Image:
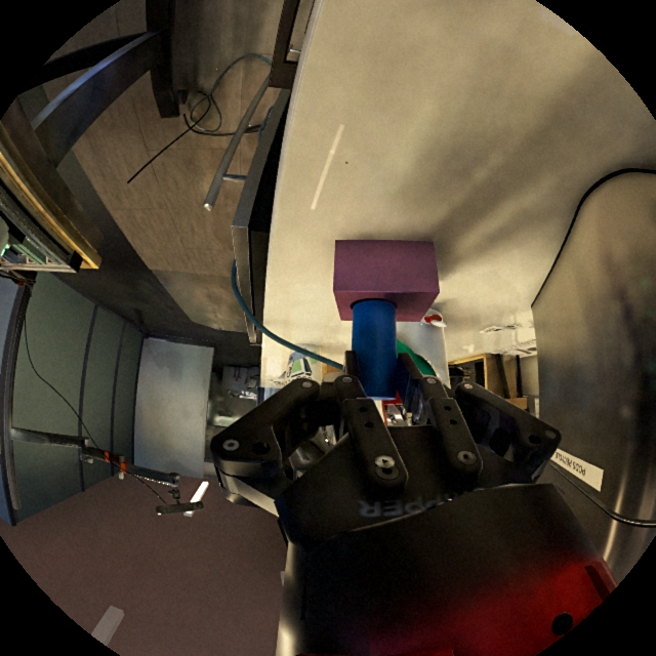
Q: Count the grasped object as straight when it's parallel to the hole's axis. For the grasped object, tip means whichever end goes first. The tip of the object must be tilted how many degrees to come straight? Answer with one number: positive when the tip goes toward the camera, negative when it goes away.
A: +4°
